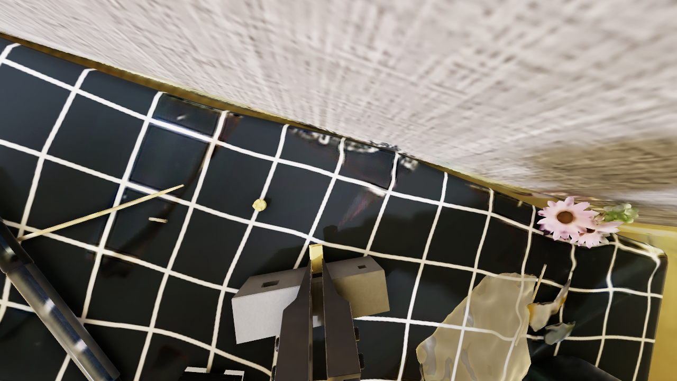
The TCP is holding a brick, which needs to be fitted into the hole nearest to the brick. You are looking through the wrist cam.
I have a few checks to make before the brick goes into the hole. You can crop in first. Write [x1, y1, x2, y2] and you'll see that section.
[260, 200, 360, 300]
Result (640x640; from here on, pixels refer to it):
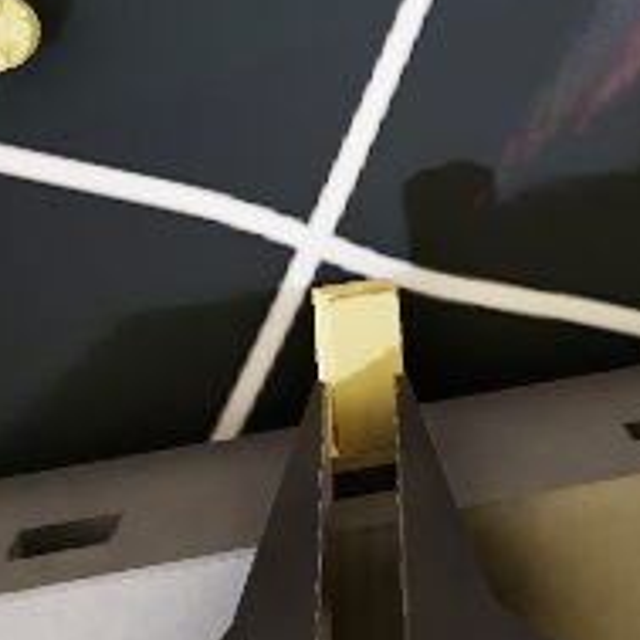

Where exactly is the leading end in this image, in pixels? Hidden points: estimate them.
(366, 446)

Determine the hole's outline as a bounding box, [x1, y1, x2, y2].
[315, 458, 420, 504]

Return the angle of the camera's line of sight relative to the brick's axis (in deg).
72°

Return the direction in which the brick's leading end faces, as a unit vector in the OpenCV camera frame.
[0.07, 1.00, -0.05]

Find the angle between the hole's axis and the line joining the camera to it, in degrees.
69°

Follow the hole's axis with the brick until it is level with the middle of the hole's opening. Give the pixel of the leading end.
(369, 464)

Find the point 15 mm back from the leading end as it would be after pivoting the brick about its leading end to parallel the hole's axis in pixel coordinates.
(347, 294)

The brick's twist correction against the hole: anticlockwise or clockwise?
The twist correction is clockwise.

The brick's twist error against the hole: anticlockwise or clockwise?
The twist error is anticlockwise.

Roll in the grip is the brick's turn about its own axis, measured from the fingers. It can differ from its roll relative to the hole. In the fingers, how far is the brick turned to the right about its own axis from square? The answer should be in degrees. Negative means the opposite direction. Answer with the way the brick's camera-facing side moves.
16

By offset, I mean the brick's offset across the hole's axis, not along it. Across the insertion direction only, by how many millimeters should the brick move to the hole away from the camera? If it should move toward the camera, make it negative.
-4 mm

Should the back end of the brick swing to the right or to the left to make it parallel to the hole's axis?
Left

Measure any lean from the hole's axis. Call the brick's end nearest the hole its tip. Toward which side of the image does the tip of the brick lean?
Left

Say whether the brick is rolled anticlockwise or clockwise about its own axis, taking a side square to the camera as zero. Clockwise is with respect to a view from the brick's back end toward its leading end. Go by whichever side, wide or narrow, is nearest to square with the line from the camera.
Anticlockwise
